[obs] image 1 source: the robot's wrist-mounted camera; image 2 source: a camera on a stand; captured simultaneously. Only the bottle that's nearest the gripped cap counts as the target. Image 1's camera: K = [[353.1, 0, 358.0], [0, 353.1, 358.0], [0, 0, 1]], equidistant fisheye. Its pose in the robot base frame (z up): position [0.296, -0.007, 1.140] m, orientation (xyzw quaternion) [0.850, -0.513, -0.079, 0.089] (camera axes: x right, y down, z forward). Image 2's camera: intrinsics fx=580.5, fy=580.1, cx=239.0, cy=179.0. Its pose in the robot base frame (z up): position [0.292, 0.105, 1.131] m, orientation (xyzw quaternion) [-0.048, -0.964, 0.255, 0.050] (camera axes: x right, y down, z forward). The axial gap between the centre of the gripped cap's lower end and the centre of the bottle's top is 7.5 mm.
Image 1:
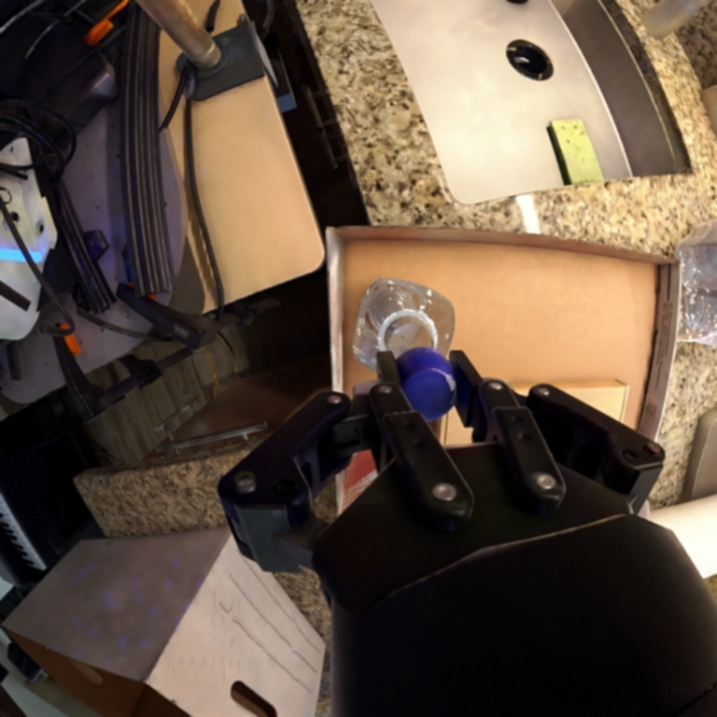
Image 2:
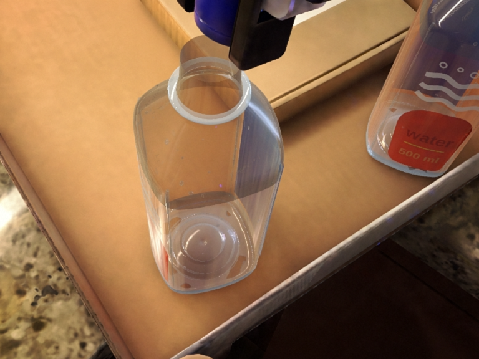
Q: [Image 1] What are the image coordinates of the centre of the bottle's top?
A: [411, 346]
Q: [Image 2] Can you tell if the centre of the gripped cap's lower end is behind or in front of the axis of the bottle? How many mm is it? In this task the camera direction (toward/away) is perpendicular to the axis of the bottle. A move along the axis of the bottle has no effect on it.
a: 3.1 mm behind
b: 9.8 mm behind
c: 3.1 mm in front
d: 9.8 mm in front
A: b
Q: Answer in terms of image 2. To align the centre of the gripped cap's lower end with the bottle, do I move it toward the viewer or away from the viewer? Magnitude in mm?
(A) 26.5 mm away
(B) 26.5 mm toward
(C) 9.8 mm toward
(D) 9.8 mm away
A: C
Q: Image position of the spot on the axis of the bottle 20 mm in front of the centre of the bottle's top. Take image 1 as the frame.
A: [416, 355]
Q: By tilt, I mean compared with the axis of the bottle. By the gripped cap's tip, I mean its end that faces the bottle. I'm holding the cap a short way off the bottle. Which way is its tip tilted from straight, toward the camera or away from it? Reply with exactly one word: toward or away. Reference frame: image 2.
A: toward
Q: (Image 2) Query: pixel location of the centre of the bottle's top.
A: [211, 57]
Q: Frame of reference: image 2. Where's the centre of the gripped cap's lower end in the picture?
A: [233, 24]
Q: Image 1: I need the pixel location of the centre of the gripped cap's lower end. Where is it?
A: [419, 373]
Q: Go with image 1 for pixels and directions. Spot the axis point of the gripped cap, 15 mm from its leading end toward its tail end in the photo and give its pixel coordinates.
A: [425, 389]
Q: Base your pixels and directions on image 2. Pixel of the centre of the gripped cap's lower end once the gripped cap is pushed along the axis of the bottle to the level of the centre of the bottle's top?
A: [232, 39]
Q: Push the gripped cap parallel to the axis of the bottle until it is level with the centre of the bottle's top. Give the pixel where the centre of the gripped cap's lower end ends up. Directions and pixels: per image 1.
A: [417, 369]
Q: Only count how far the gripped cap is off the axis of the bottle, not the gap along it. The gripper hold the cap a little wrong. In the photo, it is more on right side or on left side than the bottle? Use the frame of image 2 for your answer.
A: Right side
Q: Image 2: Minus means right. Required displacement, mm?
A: 7.3 mm
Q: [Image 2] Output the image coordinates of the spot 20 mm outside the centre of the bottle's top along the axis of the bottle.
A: [212, 17]
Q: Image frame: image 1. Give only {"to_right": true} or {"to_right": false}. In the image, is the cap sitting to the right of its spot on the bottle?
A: {"to_right": true}
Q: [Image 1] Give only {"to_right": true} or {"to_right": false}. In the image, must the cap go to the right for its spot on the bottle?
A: {"to_right": false}
